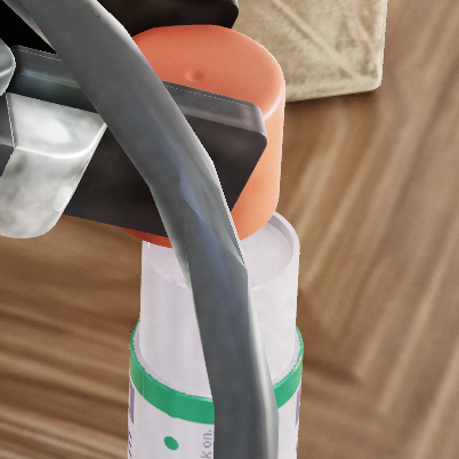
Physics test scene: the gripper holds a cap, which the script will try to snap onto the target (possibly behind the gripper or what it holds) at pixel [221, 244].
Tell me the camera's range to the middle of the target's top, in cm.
50.8 cm
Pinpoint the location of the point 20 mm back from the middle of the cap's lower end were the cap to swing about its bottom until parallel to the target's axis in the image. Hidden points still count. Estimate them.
x=192, y=78
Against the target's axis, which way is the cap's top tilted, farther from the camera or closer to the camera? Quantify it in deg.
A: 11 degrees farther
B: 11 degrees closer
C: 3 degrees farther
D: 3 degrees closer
D
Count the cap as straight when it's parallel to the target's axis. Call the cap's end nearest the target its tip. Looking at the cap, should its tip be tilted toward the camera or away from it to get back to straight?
toward
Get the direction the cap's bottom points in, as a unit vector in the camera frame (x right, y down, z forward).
[-0.08, 0.73, 0.67]
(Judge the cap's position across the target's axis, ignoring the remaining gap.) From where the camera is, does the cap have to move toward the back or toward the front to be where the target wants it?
back
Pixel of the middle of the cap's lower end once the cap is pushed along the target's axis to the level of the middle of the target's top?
x=186, y=256
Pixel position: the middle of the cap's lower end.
x=188, y=190
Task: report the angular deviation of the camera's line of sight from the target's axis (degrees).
51 degrees
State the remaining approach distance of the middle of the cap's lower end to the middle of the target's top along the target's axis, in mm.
12.2 mm
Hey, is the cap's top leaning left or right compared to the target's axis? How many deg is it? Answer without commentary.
right, 1 degree
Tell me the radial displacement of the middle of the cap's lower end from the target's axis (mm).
5.9 mm
